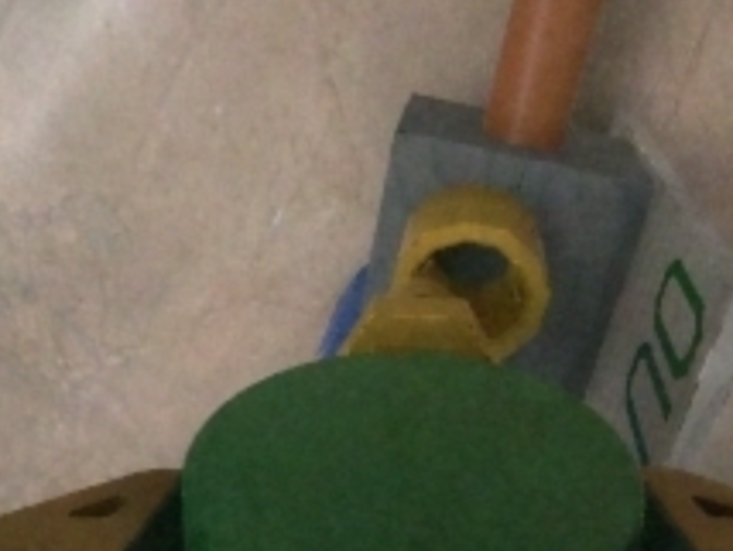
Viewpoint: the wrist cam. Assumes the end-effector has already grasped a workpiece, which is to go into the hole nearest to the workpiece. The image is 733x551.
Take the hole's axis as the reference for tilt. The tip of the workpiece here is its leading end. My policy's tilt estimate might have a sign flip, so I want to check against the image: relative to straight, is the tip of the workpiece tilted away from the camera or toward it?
The tip is tilted away from the camera.

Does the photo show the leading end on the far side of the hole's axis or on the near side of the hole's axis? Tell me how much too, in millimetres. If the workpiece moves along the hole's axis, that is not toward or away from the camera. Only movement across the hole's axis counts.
2.6 mm to the far side

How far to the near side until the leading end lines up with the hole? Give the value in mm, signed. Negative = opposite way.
2.6

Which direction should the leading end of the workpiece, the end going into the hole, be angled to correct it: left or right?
right

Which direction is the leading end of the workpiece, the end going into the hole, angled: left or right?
left
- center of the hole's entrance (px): x=468, y=296
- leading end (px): x=420, y=312
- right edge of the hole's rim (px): x=527, y=304
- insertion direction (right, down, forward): [0.11, -0.37, 0.92]
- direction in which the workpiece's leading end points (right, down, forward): [0.05, -0.29, 0.95]
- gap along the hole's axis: 3.9 mm
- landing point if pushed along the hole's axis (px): x=422, y=302
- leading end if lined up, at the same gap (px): x=467, y=306
